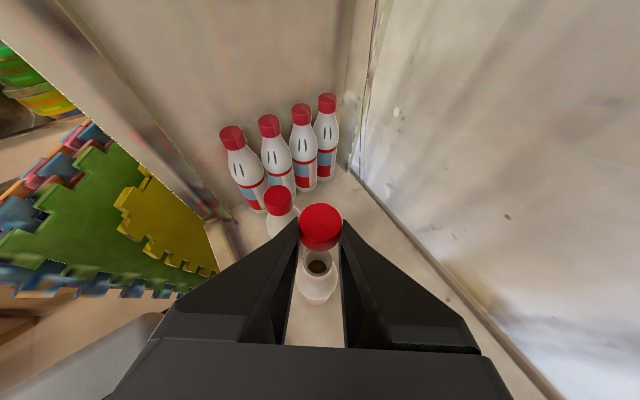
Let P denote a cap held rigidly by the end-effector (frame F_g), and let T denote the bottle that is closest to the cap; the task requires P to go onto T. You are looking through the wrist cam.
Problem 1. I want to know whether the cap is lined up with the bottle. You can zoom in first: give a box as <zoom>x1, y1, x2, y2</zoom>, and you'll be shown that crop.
<zoom>280, 170, 400, 290</zoom>
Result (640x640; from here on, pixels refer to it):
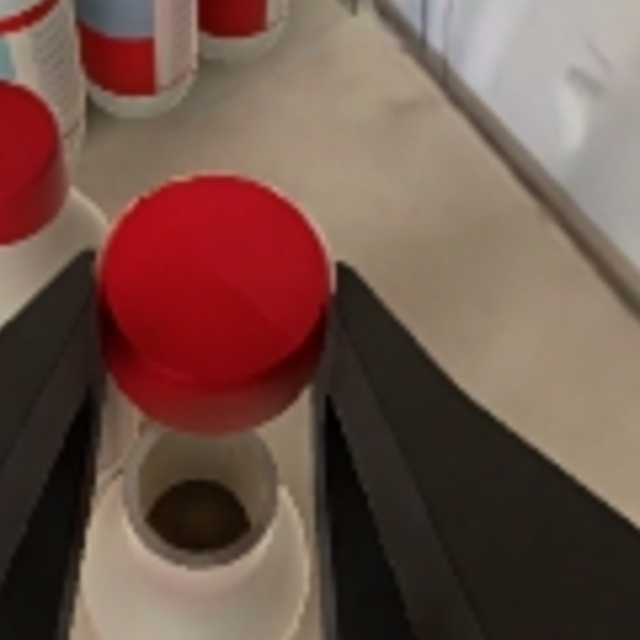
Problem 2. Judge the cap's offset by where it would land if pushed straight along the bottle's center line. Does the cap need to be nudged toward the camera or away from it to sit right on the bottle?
Toward it
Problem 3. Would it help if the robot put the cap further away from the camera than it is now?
No
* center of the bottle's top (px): [200, 485]
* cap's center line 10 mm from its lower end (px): [214, 289]
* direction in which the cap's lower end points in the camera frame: [-0.03, 0.51, 0.86]
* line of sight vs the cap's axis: 22°
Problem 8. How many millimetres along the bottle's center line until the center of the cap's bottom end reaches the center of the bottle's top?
Hard to tell from nearly end-on: about 25 to 40 mm. A side view would help.
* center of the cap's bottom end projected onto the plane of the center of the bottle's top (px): [206, 417]
